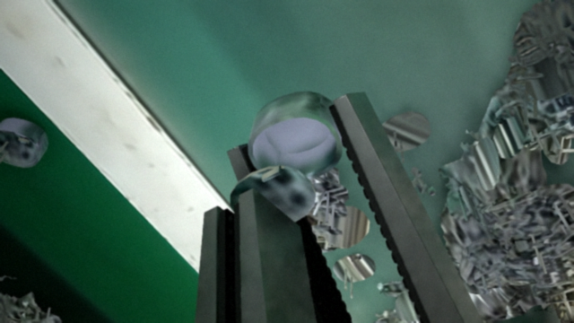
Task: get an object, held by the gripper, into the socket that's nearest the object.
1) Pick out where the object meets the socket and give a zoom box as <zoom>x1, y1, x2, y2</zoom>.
<zoom>170, 90, 360, 280</zoom>
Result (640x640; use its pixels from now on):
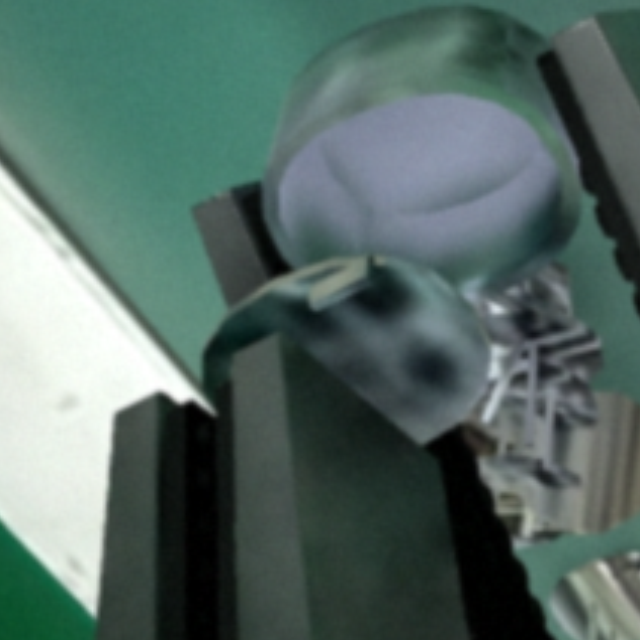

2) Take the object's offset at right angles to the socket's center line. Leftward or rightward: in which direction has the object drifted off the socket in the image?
Leftward

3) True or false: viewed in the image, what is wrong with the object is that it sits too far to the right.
False

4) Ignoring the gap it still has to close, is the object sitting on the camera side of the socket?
No

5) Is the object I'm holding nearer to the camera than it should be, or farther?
It's farther than it should be.

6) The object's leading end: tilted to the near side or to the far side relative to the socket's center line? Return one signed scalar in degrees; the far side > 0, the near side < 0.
0

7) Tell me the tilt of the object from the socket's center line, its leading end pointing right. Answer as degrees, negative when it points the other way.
-1
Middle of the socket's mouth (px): [420, 204]
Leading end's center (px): [346, 362]
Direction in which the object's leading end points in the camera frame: [0.07, -0.60, 0.79]

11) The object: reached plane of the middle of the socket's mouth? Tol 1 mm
No
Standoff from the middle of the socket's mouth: 13 mm
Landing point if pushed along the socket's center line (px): [360, 268]
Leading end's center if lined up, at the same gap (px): [409, 296]
